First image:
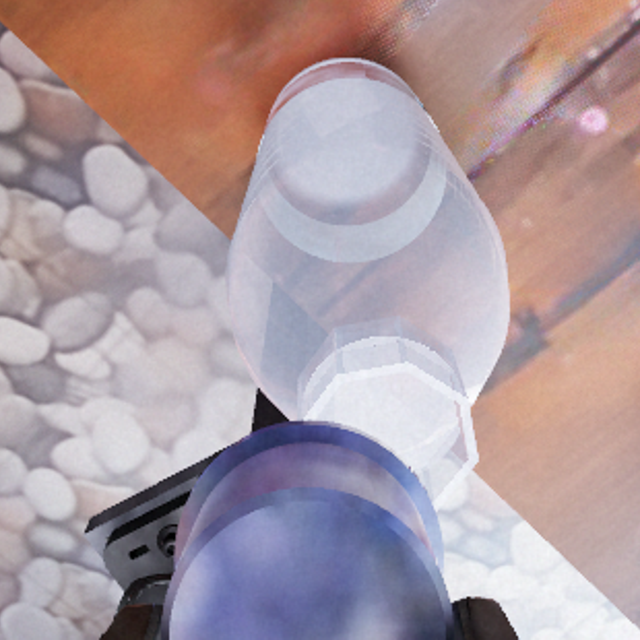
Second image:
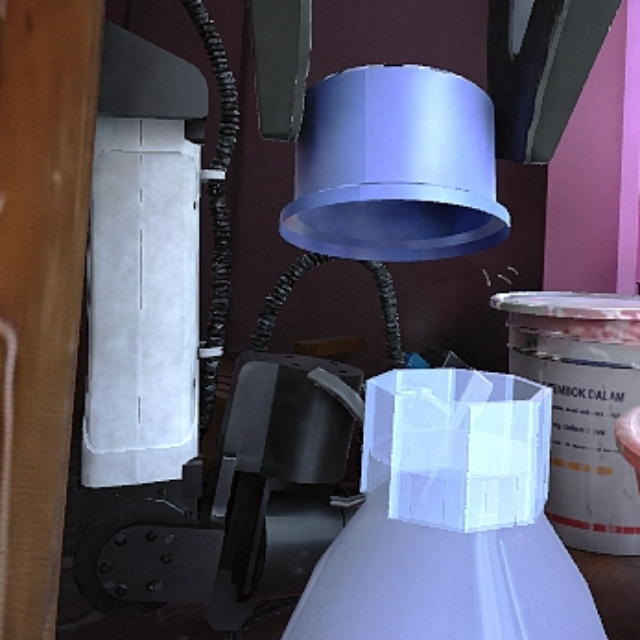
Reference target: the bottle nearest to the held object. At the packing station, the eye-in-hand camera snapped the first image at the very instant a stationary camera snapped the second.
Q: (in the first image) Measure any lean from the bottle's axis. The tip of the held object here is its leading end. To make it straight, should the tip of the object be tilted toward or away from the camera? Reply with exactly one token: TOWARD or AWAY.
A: TOWARD
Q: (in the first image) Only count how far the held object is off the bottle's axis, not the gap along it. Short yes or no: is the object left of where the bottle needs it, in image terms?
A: Yes
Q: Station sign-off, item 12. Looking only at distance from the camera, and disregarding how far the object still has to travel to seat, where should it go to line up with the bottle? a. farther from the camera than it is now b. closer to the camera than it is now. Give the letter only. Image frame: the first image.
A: b
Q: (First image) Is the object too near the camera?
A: No
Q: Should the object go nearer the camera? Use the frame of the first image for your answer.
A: Yes
